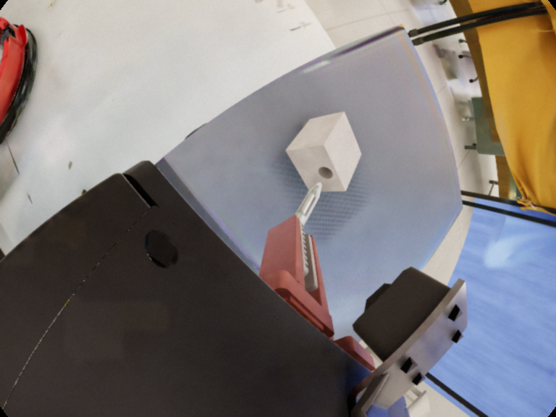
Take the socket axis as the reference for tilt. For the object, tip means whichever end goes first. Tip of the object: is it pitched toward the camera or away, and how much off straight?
Away, 6°
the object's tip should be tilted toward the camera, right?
yes
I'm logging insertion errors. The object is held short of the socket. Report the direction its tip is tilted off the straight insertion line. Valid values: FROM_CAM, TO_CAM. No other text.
FROM_CAM
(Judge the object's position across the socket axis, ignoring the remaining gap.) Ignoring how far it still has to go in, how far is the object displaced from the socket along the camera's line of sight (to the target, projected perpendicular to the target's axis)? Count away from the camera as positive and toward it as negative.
+6 mm
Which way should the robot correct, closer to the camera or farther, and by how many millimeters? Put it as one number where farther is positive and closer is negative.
-6 mm
